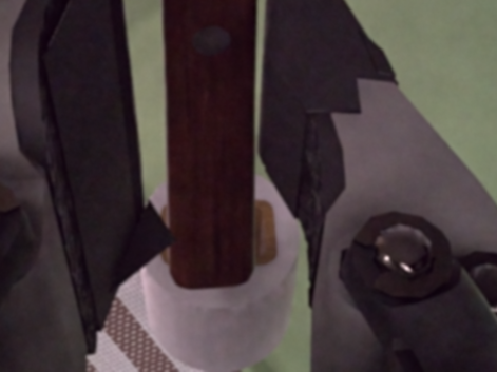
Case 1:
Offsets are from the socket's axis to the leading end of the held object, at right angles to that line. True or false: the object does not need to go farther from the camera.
False

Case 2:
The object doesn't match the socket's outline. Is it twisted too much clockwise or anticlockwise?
anticlockwise

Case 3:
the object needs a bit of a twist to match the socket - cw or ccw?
cw

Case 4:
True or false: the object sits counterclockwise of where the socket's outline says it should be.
True.

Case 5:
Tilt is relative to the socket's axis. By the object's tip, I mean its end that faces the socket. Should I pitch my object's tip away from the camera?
Yes.

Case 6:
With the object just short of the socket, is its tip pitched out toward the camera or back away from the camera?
Out toward the camera

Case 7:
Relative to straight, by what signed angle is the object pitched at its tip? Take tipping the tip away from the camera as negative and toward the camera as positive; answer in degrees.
+8°

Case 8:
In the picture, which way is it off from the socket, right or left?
left
